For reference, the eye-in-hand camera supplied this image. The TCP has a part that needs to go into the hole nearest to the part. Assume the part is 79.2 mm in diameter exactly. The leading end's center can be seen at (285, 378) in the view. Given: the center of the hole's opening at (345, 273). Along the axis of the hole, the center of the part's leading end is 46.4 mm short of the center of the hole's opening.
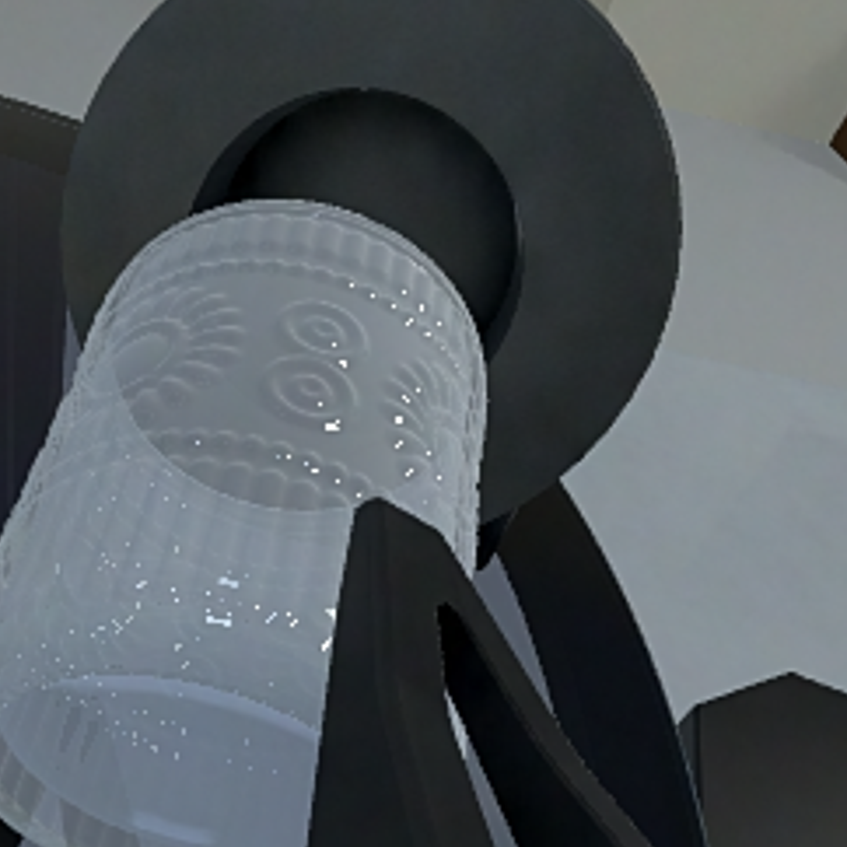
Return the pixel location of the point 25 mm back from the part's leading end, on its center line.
(266, 456)
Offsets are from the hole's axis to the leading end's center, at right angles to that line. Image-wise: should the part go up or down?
Up
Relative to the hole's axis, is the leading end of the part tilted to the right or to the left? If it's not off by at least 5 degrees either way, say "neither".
neither
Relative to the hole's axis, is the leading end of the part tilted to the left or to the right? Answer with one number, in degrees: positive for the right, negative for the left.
-2.2
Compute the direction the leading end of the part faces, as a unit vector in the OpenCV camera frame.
[0.19, -0.68, 0.71]
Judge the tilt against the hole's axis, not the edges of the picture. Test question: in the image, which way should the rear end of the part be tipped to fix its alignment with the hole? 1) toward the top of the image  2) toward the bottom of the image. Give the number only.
1
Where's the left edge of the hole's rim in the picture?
(182, 266)
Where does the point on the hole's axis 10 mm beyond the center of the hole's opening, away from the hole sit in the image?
(340, 281)
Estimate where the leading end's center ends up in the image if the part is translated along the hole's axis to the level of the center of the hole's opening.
(319, 327)
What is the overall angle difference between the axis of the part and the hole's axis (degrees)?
19.3
